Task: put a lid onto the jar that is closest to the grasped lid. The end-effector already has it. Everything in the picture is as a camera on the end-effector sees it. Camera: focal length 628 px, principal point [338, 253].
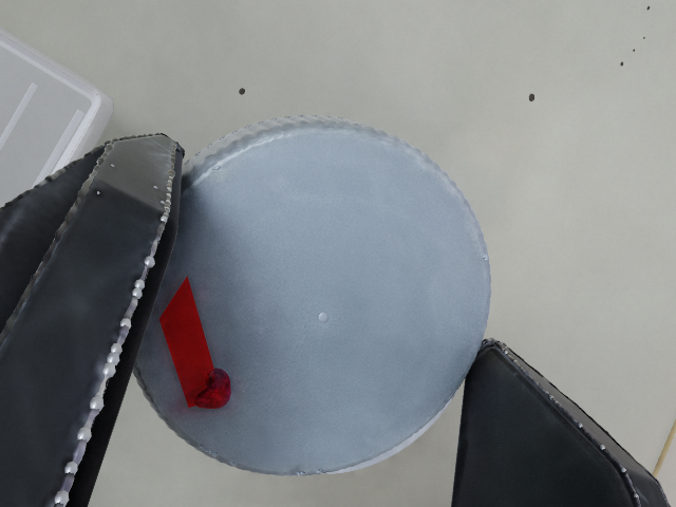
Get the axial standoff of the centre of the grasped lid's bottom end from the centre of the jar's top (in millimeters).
4

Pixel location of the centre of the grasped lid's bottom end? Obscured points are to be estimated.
[307, 293]

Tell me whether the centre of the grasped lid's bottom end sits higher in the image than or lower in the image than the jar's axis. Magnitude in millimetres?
13 mm higher

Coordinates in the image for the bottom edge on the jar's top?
[348, 476]

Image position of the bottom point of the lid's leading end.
[309, 446]

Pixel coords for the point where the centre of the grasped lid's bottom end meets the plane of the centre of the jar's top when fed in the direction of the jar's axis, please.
[301, 284]

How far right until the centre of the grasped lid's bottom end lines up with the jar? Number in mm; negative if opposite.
8

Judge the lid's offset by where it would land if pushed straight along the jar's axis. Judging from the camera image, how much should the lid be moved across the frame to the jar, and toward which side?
8 mm toward the right

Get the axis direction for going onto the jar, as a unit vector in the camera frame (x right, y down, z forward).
[-0.26, -0.26, 0.93]

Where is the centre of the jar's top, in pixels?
[349, 356]

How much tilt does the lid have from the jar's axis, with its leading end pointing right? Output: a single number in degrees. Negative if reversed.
0

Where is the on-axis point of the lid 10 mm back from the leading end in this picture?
[324, 318]

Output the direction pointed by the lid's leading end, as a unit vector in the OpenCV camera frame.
[-0.26, -0.27, 0.93]

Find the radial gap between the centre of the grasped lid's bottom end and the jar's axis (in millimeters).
15
